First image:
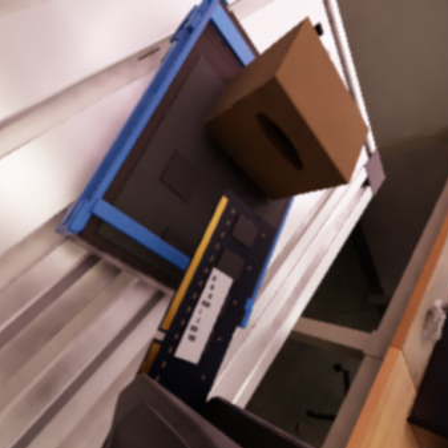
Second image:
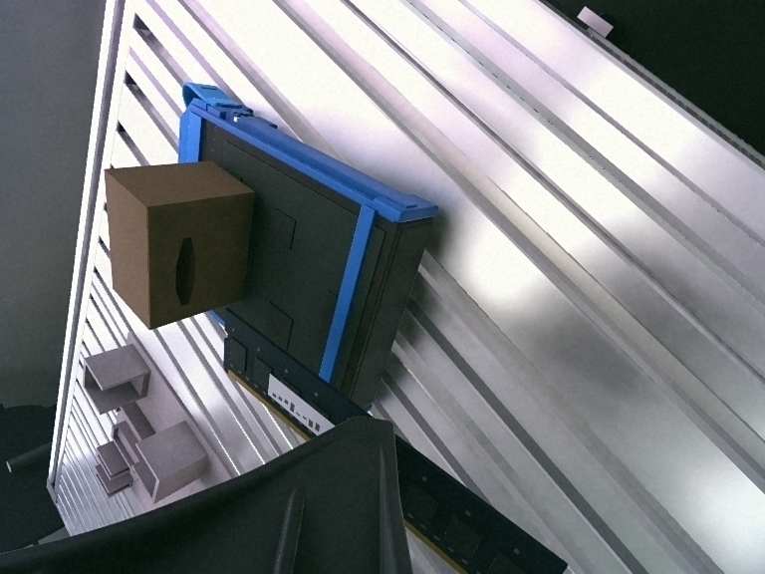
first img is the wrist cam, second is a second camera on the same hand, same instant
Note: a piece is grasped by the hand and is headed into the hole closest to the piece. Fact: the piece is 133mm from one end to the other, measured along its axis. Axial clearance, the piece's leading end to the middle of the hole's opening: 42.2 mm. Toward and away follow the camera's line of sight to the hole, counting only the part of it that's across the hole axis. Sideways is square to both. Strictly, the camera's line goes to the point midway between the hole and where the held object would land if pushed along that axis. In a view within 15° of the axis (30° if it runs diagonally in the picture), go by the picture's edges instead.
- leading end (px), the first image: (251, 210)
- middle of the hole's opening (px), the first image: (281, 143)
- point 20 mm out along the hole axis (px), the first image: (265, 177)
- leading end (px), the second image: (225, 339)
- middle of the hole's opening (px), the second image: (185, 272)
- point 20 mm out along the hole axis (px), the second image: (211, 297)
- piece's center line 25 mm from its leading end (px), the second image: (267, 373)
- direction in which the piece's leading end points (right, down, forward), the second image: [-0.77, -0.44, 0.45]
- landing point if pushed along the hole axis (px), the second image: (170, 284)
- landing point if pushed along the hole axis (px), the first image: (289, 131)
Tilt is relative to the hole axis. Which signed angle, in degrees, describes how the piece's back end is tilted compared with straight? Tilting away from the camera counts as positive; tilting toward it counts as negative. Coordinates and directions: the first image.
+5°
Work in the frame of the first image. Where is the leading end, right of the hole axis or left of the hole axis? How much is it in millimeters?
0.9 mm right
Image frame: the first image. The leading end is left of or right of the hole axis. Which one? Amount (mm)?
0.9 mm right
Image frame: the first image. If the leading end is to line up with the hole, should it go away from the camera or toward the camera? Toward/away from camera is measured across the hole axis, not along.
away
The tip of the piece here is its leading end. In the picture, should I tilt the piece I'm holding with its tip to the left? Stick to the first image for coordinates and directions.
No
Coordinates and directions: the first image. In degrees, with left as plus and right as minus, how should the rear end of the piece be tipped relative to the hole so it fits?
+2°
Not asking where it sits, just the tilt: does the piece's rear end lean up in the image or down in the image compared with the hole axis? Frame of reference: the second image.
up
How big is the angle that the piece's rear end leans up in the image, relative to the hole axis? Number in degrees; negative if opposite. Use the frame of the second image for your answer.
5
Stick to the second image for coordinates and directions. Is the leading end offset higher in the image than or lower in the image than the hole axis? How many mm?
7.9 mm lower
